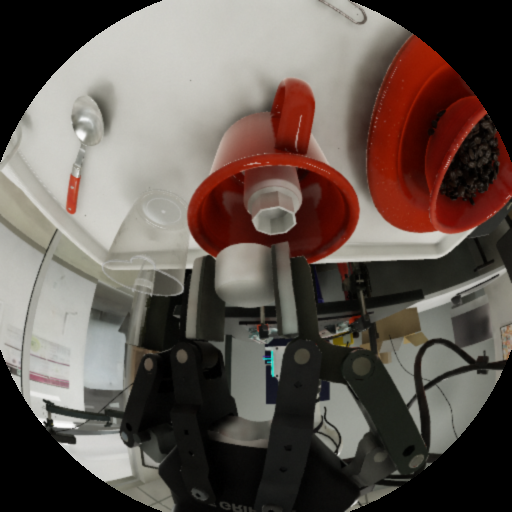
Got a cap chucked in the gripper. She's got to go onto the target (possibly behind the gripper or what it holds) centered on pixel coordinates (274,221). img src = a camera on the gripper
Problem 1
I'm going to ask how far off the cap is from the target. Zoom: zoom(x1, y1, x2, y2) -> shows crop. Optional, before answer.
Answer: zoom(150, 160, 300, 310)
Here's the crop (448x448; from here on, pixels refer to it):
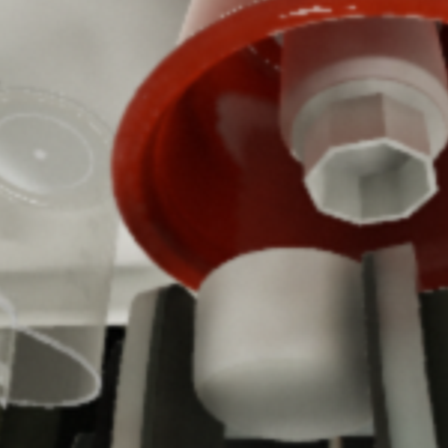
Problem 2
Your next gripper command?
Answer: Tilt the cap's back end 8° away from the camera, pivoting on its leading end. Move the cap 13.7 mm right and 3.7 mm away from the camera. Then guide it straight on.
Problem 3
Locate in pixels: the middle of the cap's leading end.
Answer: [295, 314]
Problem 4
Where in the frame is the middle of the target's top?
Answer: [370, 185]
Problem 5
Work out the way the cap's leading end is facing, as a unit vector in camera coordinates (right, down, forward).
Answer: [0.01, -0.79, 0.61]
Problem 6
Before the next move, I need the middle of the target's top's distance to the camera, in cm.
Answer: 10.9 cm
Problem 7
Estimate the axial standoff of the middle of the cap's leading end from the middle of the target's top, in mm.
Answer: 29.3 mm
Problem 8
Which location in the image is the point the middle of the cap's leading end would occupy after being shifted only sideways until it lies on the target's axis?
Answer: [379, 322]
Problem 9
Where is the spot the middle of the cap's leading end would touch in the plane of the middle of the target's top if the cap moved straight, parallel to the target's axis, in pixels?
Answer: [298, 174]
